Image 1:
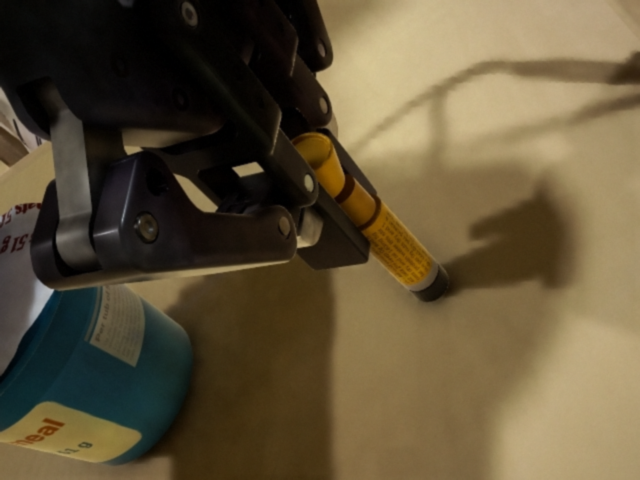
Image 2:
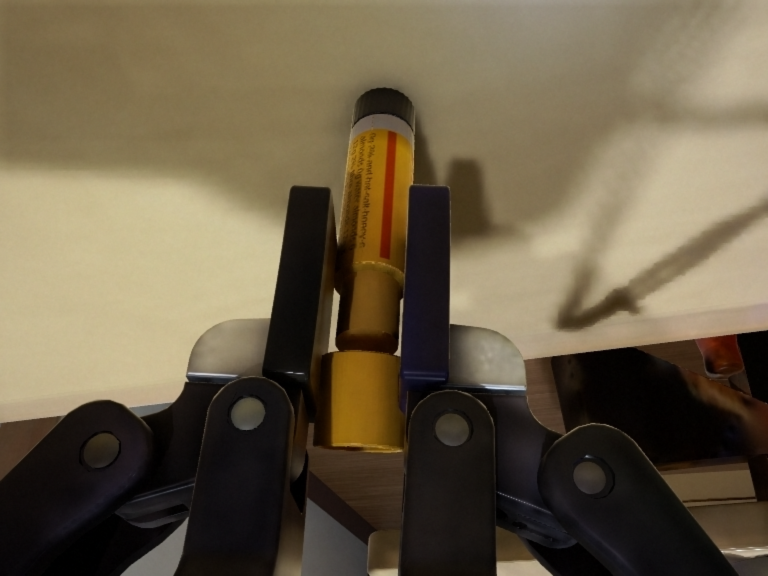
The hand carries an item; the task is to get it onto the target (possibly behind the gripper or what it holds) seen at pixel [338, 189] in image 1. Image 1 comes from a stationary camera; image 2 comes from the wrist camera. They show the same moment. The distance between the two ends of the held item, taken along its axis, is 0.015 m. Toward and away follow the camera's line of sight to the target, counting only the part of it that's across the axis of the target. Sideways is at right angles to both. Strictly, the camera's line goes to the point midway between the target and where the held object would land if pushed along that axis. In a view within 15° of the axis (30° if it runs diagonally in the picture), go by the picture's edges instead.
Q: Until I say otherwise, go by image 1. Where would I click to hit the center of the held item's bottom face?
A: (320, 183)
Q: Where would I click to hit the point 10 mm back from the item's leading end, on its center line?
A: (312, 163)
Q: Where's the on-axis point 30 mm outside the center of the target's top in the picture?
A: (281, 130)
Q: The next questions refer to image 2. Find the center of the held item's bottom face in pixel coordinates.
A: (363, 358)
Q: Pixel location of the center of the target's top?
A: (366, 344)
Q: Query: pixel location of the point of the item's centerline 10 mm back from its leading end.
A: (360, 417)
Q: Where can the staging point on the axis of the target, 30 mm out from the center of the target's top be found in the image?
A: (354, 511)
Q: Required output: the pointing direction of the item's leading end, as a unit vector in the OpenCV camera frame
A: [0.04, -0.96, 0.29]
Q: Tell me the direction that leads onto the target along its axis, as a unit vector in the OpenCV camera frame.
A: [0.05, -0.81, 0.58]
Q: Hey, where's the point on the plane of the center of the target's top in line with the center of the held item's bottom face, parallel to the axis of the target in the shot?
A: (365, 334)
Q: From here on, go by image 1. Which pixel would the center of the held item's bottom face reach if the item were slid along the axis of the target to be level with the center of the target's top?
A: (329, 192)
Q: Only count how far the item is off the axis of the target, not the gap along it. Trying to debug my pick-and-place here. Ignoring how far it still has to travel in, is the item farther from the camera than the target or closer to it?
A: Farther
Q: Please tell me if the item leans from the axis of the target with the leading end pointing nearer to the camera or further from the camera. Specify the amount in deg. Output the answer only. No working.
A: 12.4° further
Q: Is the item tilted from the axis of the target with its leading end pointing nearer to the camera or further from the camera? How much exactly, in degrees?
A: 12.4° further
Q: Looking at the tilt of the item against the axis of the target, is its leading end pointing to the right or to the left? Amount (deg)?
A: 14.0° left
